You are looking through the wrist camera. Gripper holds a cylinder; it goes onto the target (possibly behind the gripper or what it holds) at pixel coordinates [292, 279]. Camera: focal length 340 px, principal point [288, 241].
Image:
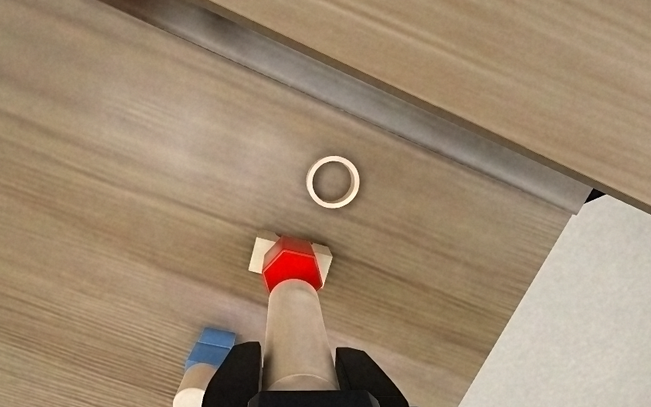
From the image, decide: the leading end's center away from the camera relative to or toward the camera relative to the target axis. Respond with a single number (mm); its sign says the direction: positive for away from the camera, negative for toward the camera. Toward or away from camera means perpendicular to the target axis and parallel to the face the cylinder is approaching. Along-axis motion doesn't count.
4.4

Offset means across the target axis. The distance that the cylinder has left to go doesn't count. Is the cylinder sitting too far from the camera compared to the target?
Yes

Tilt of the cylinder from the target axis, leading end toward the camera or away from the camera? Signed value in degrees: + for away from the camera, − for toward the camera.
0

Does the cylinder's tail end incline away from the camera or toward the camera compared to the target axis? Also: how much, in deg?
0°

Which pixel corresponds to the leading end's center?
[293, 301]

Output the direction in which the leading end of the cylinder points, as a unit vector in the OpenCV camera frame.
[-0.02, -0.26, 0.96]

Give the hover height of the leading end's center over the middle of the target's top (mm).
25.1 mm

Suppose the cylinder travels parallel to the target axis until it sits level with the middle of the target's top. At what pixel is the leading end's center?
[292, 285]
